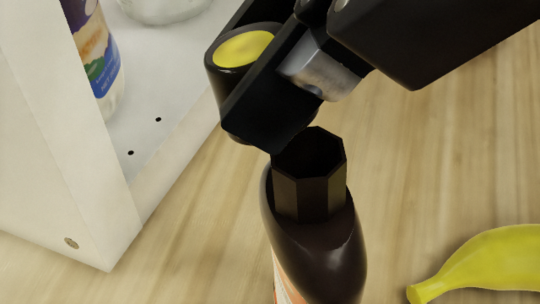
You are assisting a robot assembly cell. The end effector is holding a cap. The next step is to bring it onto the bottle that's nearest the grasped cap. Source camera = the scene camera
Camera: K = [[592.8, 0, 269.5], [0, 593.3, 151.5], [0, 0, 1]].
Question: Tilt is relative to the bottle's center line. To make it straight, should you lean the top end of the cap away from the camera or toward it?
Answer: toward

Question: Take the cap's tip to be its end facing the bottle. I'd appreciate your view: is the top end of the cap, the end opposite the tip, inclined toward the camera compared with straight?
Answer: No

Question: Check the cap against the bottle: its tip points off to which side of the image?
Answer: Right

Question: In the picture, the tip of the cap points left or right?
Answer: right

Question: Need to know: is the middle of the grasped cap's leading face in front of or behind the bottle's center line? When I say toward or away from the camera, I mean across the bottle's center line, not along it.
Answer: Behind
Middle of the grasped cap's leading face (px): (272, 114)
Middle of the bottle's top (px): (307, 152)
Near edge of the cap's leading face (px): (271, 144)
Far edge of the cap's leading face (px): (272, 87)
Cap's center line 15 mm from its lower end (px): (258, 75)
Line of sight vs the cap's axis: 56.5°
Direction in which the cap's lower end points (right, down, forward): [0.29, 0.75, 0.60]
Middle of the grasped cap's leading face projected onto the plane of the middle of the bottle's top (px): (274, 140)
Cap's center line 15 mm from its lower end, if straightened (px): (269, 77)
